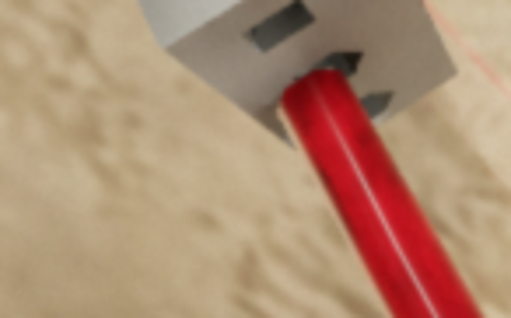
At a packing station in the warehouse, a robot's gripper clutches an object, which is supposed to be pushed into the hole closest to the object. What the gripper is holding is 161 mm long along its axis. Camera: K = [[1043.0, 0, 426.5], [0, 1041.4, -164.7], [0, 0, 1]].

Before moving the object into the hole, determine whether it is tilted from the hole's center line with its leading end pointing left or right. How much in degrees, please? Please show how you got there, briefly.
Leading end at [305, 84]
20 mm back along its center line: [381, 222]
If it were straight, that would be at [380, 222]
The difference has a component of 1.5 px right
At about 8.52 px/mm, that's 1.5 / 8.52 = 0.2 mm
Its rear end leans asin(0.2 / 20) = 1° that way, so its leading end points left
So: 1 degree left

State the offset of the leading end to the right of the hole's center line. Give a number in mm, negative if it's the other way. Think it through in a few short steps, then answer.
Leading end at [305, 84], hole at [325, 75]
Gap along the axis ≈ 0.4 mm
Pushed straight in, it lands at [304, 82]
Its miss has a component of 21.3 px left
Scale that way ≈ 7.82 px/mm
Offset = 21.3 / 7.82 = 2.7 mm
So: -2.7
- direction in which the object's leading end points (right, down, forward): [-0.51, -0.71, 0.48]
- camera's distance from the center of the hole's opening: 14.1 cm
